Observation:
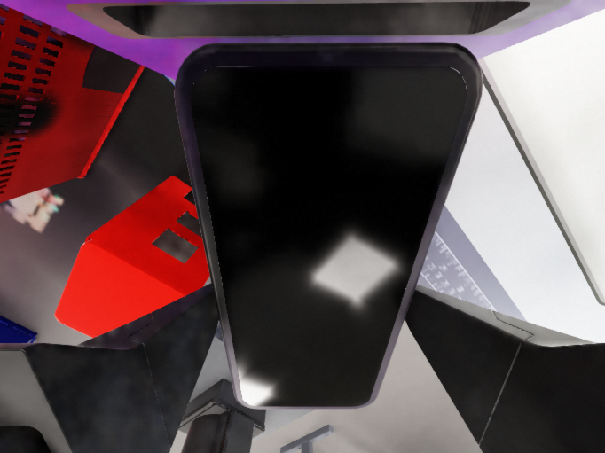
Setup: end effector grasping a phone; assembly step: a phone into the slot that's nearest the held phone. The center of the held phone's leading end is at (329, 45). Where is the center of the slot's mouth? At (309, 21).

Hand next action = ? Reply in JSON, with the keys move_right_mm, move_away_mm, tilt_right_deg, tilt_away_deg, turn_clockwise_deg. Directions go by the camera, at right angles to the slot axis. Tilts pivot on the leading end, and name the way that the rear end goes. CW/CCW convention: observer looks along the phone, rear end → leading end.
{"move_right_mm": -4.9, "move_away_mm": -6.1, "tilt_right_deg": 0, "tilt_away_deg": -4, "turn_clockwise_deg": -2}
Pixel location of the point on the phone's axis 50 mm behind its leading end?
(316, 228)
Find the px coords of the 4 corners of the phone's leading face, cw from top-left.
(189, 40), (476, 39), (448, 50), (203, 50)
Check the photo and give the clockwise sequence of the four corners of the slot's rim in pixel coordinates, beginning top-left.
(93, 6), (540, 0), (478, 34), (143, 37)
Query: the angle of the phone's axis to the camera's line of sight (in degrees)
80°
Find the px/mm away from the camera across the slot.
1.8
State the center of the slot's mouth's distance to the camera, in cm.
7.5 cm
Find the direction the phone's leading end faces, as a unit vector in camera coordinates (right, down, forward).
[0.00, -0.86, -0.51]
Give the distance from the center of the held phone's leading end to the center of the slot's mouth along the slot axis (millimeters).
2.7 mm
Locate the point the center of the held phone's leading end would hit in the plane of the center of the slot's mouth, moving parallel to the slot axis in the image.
(329, 31)
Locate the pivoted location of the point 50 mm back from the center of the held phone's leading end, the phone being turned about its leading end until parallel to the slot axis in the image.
(316, 232)
